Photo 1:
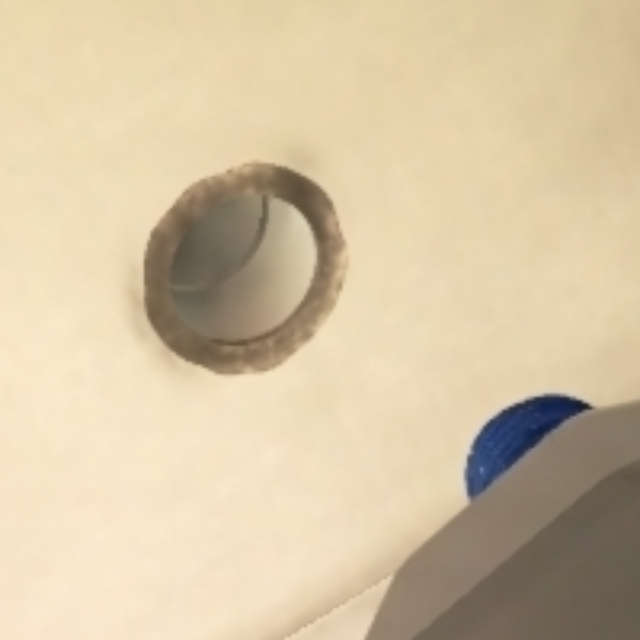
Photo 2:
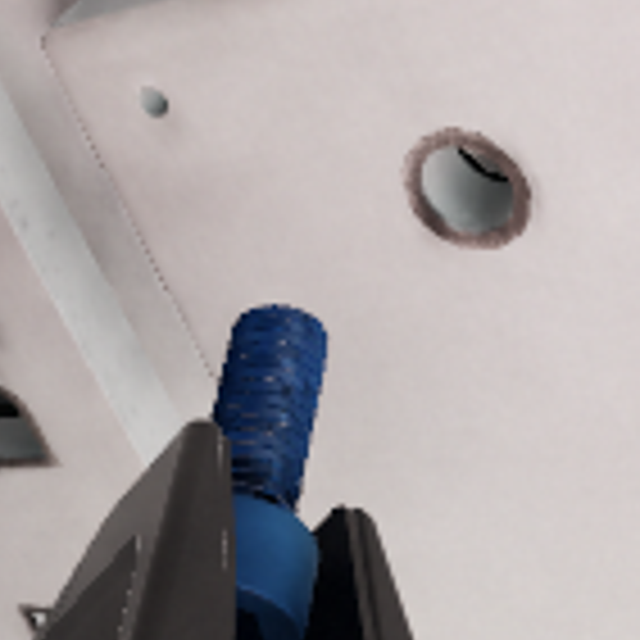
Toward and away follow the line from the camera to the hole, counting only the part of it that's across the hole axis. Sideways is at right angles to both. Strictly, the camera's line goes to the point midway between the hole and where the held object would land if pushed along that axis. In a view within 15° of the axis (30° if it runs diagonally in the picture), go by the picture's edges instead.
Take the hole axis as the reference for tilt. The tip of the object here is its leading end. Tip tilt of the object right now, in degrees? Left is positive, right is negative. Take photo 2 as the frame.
+18°
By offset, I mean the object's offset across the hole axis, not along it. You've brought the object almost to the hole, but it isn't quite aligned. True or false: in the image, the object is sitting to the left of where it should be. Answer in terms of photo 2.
True
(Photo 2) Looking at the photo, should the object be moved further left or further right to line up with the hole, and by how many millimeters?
Further right, 5.7 mm
